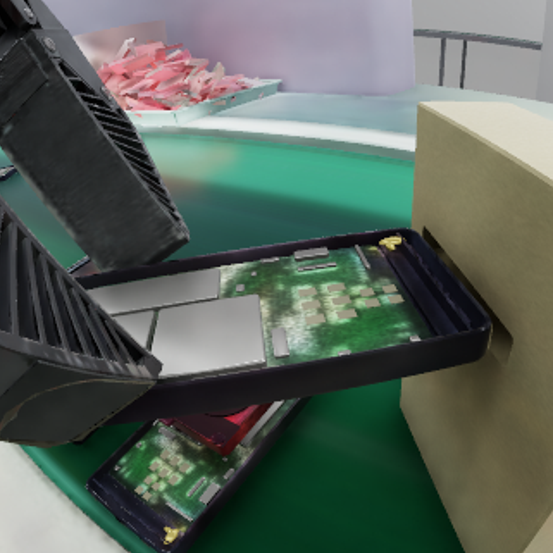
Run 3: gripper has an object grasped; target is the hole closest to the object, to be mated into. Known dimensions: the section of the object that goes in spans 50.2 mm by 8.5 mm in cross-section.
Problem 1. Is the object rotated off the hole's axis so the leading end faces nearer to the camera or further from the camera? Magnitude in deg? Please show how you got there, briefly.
If it were straight, the object would be seen about 67° from end-on
It's seen about 68° from end-on
Its rear end leans 68 - 67 = 1° further from the camera, so its leading end points nearer to the camera
Answer: nearer, 1°
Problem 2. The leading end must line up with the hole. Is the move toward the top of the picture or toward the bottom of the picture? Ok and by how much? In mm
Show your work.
Leading end at (448, 281), hole at (459, 287)
Gap along the axis ≈ 3.3 mm
Pushed straight in, it lands at (460, 279)
Its miss has a component of 6.9 px toward the top of the picture
Scale that way ≈ 4.1 px/mm
Offset = 6.9 / 4.1 = 1.7 mm
Answer: down, 1.7 mm
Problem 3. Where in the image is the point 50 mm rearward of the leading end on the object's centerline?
(236, 316)
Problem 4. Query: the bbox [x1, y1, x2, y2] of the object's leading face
[414, 228, 495, 351]
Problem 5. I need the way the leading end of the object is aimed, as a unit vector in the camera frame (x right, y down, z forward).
[0.95, -0.15, 0.26]
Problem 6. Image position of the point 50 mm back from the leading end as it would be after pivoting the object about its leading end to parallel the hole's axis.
(235, 315)
